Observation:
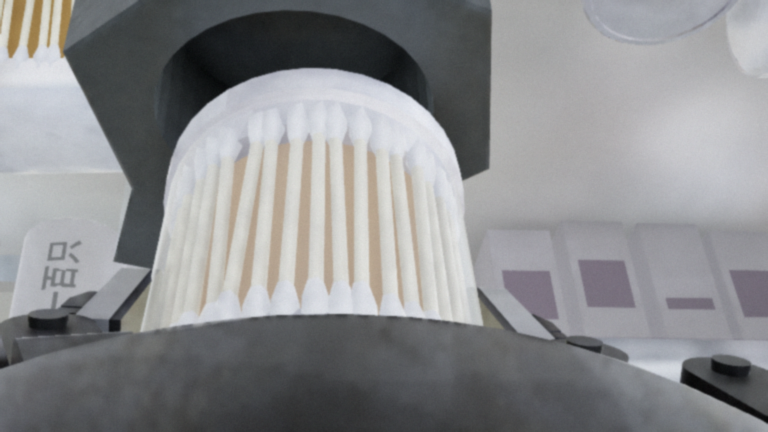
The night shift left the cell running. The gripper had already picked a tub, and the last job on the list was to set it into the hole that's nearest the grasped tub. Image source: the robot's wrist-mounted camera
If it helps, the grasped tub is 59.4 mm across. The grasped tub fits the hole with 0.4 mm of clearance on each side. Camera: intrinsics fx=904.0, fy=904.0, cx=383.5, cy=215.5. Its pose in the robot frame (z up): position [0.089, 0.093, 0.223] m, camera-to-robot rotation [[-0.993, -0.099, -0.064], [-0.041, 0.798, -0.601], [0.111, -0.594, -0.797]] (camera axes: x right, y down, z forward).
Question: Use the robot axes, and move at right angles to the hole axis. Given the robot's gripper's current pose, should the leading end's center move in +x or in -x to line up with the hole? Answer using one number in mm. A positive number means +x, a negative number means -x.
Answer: +4.4
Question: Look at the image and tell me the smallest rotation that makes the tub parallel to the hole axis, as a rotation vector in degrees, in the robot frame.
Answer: [-14, -1, 1]
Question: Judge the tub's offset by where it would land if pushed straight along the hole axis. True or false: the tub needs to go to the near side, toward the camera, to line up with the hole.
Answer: True
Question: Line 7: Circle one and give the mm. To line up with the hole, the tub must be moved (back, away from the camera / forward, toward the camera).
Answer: Forward, toward the camera, 0.9 mm
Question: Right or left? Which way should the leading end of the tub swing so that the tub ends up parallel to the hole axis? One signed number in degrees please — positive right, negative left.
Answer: -1
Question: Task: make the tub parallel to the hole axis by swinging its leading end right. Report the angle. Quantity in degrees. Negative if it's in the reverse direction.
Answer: -1
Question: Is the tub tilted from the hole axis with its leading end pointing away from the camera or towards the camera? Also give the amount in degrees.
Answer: 14° away
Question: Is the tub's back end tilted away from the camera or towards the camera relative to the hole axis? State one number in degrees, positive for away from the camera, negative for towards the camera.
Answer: -14
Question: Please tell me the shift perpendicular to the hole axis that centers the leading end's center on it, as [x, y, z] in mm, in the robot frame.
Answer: [4.4, 0.4, 0.8]
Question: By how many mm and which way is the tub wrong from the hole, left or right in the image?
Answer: 4.4 mm right
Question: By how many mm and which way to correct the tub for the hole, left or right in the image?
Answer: 4.4 mm left
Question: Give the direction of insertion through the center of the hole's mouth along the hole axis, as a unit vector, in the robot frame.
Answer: [0.09, -1.00, 0.00]
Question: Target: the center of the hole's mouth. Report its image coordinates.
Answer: (295, 117)
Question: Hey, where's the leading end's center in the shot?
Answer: (316, 191)
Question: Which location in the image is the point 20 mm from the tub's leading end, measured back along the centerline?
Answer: (315, 256)
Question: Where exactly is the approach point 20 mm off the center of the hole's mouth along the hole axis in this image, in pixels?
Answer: (294, 189)
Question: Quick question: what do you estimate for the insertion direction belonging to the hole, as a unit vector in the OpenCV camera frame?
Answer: [-0.05, -0.80, 0.59]
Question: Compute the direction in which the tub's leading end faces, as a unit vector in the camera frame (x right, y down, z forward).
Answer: [-0.05, -0.64, 0.77]
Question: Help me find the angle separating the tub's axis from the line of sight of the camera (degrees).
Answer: 38
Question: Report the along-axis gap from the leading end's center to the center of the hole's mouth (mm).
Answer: 19.7
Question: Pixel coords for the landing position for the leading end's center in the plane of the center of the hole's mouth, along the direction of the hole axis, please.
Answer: (315, 120)
